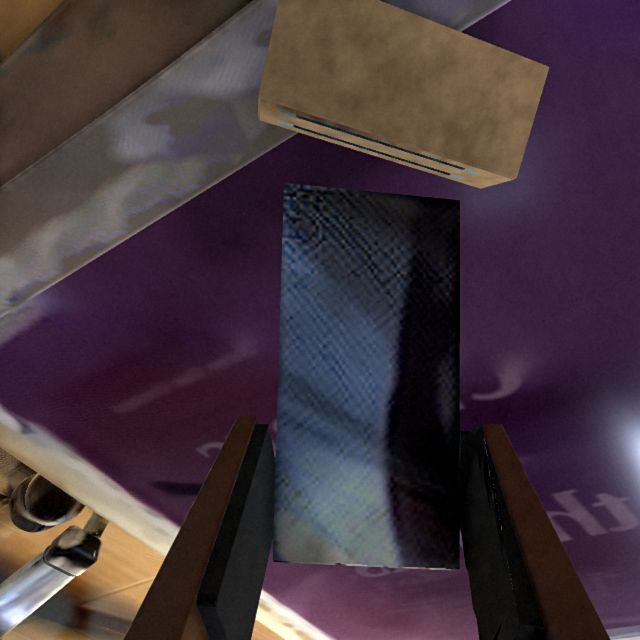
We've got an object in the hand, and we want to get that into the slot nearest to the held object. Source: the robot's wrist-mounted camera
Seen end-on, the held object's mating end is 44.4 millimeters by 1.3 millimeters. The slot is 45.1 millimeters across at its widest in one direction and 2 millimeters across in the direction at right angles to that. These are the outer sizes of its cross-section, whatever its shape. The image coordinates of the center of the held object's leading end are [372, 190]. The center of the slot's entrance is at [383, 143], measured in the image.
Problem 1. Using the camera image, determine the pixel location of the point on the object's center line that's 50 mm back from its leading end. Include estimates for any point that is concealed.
[369, 393]

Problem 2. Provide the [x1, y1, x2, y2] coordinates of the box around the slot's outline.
[295, 114, 462, 170]

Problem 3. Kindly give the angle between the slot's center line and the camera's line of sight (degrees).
73°

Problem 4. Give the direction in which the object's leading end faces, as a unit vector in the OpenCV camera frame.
[0.04, -0.99, 0.16]

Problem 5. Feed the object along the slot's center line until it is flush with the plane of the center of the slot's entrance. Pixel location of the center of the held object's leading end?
[384, 143]

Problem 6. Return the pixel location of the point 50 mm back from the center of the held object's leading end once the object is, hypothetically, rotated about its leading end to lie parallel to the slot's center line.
[325, 379]

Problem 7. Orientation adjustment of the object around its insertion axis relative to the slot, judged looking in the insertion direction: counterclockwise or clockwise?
clockwise

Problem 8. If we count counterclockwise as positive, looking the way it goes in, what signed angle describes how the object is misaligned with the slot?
8°

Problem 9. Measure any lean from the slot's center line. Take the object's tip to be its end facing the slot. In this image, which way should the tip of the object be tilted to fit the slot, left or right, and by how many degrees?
Right, 12 degrees

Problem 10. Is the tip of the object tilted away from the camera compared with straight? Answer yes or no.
yes

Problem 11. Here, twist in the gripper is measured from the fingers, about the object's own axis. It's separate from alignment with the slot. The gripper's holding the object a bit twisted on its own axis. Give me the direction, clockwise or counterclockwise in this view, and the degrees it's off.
Clockwise, 11°

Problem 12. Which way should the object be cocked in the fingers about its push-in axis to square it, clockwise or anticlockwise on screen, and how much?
anticlockwise, 11°

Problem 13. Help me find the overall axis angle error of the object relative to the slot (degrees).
20°
